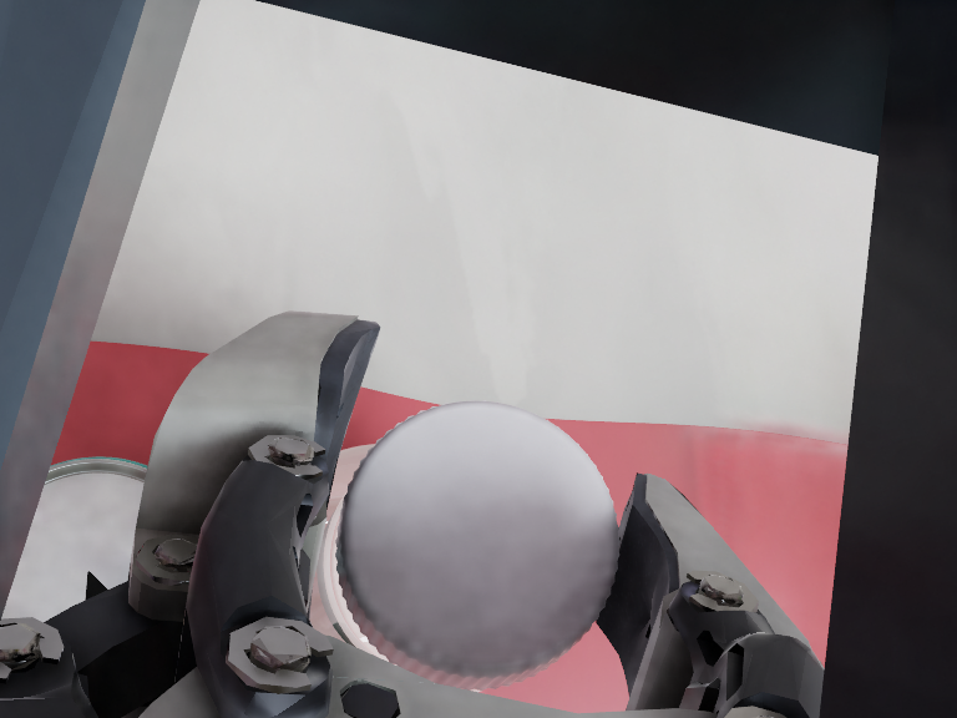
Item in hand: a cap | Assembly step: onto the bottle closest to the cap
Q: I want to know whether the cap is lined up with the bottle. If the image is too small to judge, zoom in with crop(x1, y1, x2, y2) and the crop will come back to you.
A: crop(300, 238, 780, 718)
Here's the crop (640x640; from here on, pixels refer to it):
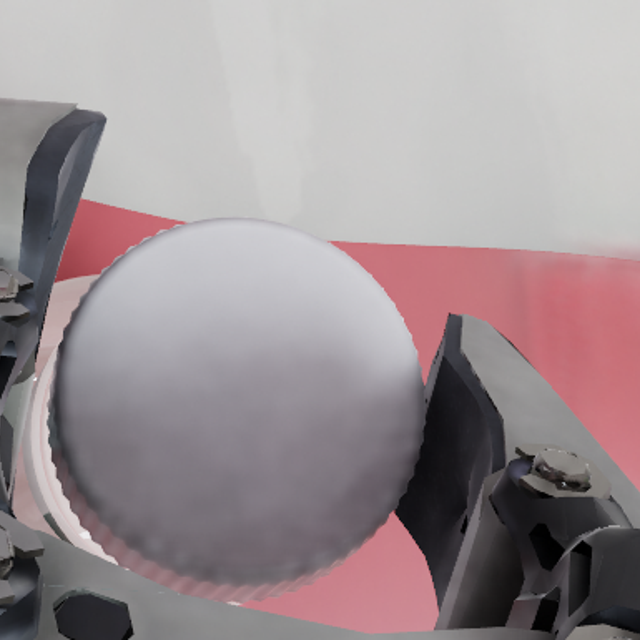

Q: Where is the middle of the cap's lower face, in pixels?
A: (228, 417)

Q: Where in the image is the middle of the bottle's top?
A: (196, 428)

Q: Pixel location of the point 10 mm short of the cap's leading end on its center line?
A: (240, 396)

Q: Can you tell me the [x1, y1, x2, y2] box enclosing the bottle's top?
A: [40, 275, 345, 589]

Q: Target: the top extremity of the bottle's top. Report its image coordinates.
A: (197, 274)

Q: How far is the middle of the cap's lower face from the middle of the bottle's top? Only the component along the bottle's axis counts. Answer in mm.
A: Hard to tell when looking along the axis: about 11 to 31 mm. A side view would settle it.

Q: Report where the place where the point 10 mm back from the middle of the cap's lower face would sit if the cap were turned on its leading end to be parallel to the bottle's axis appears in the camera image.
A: (245, 412)

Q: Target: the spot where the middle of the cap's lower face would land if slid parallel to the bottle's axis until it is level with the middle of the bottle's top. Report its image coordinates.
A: (190, 427)

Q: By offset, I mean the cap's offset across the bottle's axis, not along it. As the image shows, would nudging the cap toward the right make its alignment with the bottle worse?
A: No

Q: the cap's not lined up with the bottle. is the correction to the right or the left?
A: to the right

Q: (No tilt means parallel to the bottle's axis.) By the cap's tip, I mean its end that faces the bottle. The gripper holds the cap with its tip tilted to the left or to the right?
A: The tip is tilted to the right.

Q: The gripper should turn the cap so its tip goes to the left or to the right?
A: So the tip goes to the left.

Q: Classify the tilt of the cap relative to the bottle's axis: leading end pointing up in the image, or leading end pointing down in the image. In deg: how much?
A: 10° down

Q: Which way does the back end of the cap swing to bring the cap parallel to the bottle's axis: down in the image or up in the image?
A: down
